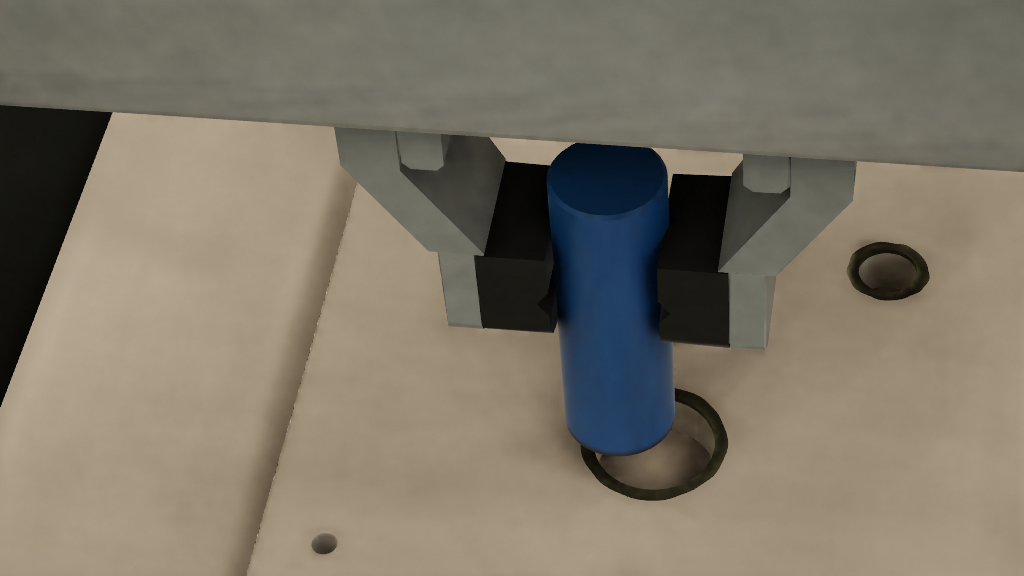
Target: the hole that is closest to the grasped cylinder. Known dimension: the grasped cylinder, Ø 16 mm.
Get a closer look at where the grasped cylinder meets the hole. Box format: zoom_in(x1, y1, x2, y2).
zoom_in(320, 16, 880, 576)
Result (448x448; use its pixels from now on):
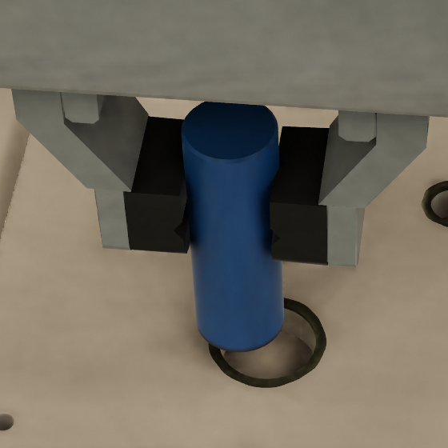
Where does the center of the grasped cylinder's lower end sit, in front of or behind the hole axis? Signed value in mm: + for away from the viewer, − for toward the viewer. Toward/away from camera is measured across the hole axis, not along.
-1.3
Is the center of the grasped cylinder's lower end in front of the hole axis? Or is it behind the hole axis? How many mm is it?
in front, 1.3 mm
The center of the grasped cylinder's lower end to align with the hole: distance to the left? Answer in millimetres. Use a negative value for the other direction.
-4.8
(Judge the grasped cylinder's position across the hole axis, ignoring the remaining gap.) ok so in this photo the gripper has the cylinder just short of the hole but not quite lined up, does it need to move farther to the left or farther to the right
farther to the right
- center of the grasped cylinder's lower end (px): [240, 320]
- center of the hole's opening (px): [267, 340]
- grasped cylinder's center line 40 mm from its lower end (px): [231, 165]
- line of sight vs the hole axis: 39°
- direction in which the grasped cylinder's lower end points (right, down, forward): [0.06, 0.68, 0.73]
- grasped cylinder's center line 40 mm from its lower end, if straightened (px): [231, 167]
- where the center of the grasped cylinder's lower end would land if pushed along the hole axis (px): [241, 347]
